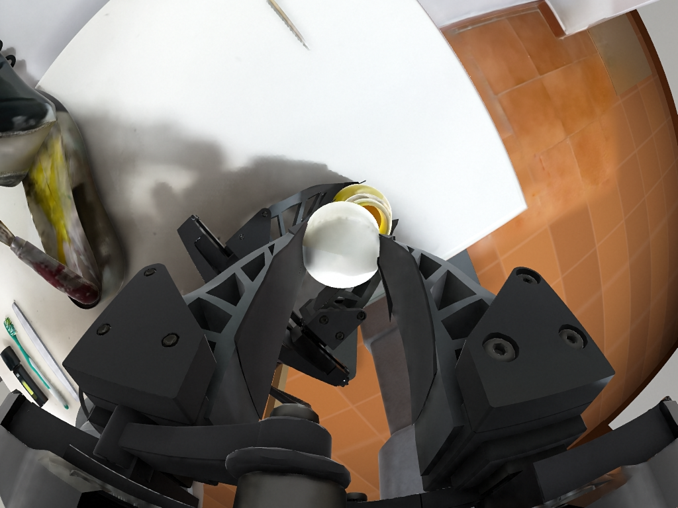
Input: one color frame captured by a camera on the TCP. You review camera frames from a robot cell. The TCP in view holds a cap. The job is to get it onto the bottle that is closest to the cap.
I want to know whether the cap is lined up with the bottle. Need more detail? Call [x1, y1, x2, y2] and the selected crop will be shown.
[230, 170, 420, 360]
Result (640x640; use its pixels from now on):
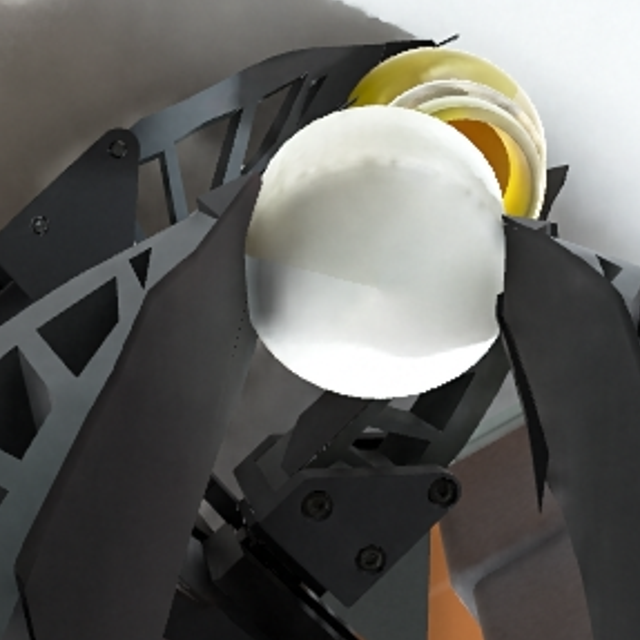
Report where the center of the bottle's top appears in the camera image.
[460, 184]
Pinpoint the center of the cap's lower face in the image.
[379, 223]
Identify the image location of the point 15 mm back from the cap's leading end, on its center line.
[377, 281]
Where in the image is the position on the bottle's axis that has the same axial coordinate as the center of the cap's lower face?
[490, 223]
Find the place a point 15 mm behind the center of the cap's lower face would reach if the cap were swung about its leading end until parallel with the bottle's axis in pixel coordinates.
[385, 251]
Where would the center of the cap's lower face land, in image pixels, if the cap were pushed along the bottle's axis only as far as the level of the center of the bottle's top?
[369, 185]
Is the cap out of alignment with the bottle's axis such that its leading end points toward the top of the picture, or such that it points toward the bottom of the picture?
Up
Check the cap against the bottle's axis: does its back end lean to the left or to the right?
Left
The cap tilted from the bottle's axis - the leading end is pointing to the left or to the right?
Right
